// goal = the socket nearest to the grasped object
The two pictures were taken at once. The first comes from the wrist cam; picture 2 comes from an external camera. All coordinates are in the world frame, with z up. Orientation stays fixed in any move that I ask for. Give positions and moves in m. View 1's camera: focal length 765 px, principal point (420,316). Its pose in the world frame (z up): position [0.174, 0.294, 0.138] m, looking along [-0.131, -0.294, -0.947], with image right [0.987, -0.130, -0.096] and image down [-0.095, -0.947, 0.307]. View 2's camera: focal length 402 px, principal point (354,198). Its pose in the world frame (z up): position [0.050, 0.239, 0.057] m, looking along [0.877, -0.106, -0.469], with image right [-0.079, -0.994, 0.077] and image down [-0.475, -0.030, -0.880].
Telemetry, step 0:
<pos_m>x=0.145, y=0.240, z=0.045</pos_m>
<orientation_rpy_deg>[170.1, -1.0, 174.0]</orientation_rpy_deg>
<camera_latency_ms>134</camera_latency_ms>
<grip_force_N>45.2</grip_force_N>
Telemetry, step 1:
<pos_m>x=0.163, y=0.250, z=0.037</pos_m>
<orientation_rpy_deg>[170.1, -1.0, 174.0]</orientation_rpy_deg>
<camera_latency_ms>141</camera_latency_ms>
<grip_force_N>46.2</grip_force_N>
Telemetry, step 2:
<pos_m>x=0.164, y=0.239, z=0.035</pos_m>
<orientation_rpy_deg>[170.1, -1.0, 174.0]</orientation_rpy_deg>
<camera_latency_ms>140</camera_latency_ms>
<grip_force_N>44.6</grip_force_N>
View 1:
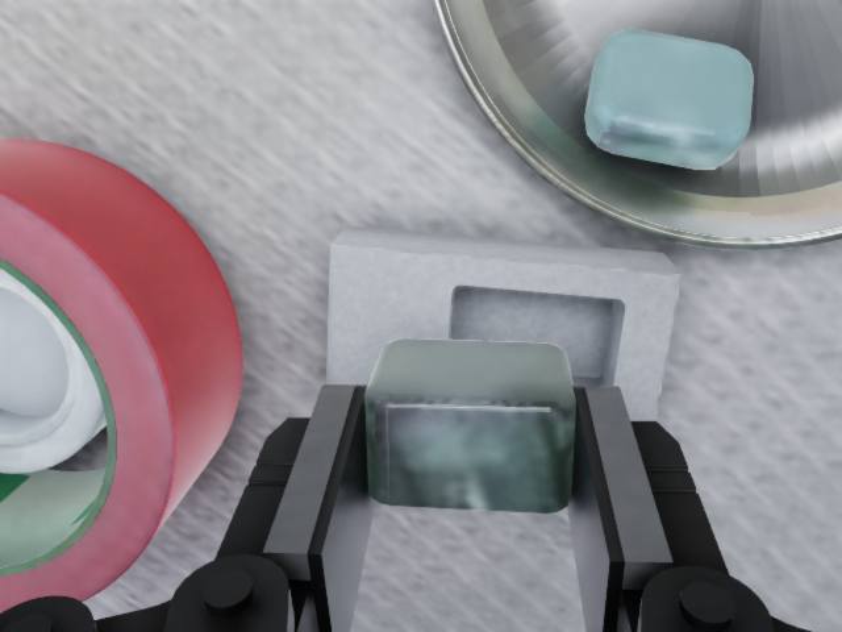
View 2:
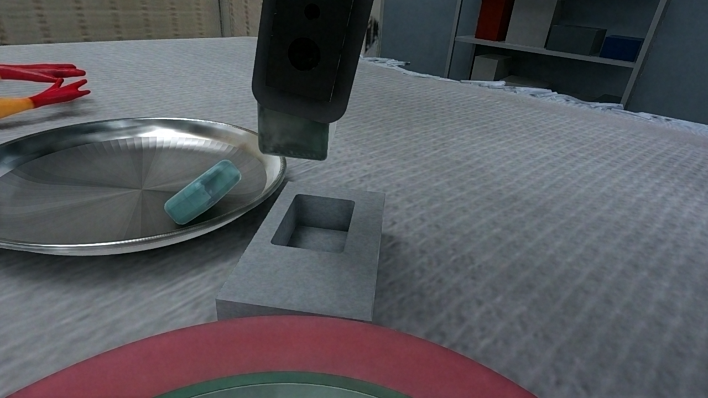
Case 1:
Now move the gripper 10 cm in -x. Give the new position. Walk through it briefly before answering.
Now at x=0.164, y=0.239, z=0.035
Move by x=-0.100, y=0.000, z=0.000
x: 0.164 - 0.100 = 0.064
y: 0.239 + 0.000 = 0.239
z: 0.035 + 0.000 = 0.035
=> x=0.064, y=0.239, z=0.035
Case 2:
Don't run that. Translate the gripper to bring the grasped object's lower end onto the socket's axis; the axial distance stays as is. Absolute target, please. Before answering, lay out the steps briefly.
Now at x=0.164, y=0.239, z=0.035
Move by x=0.011, y=-0.006, z=0.000
x: 0.164 + 0.011 = 0.175
y: 0.239 - 0.006 = 0.233
z: 0.035 + 0.000 = 0.035
=> x=0.175, y=0.233, z=0.035
